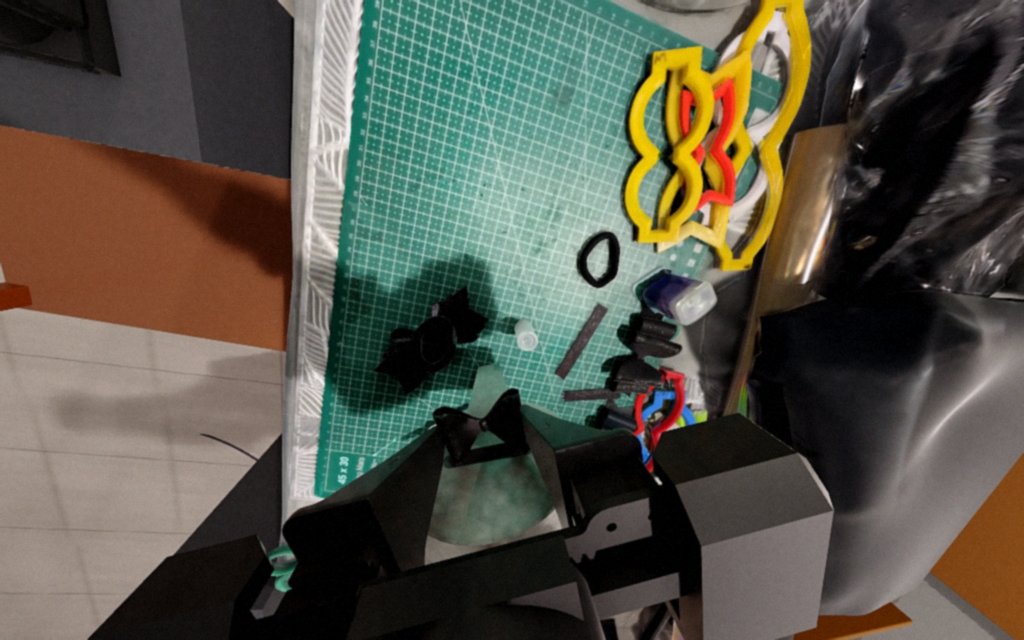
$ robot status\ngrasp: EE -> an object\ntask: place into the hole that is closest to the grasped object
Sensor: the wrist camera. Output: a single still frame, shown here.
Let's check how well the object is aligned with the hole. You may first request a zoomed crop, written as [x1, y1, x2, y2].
[420, 370, 590, 540]
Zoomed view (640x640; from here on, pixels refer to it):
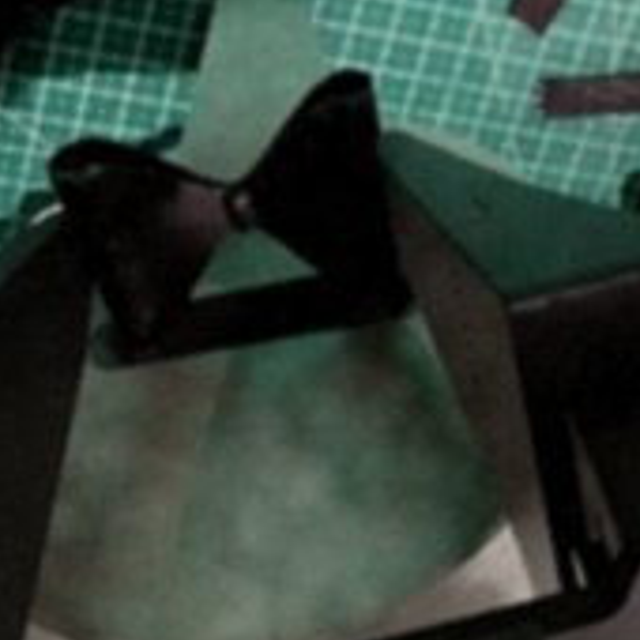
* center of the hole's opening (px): (263, 313)
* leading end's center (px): (261, 306)
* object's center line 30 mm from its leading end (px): (216, 140)
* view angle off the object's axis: 50.5 degrees
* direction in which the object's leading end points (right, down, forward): [0.20, 0.93, 0.30]
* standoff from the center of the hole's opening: 1.5 mm
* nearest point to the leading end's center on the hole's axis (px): (261, 305)
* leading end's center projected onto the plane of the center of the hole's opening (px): (263, 314)
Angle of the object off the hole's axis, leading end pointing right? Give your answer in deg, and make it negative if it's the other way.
1.1
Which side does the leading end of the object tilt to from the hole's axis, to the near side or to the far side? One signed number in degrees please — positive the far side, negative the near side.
-2.9
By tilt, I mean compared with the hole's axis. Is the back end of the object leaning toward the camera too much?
No
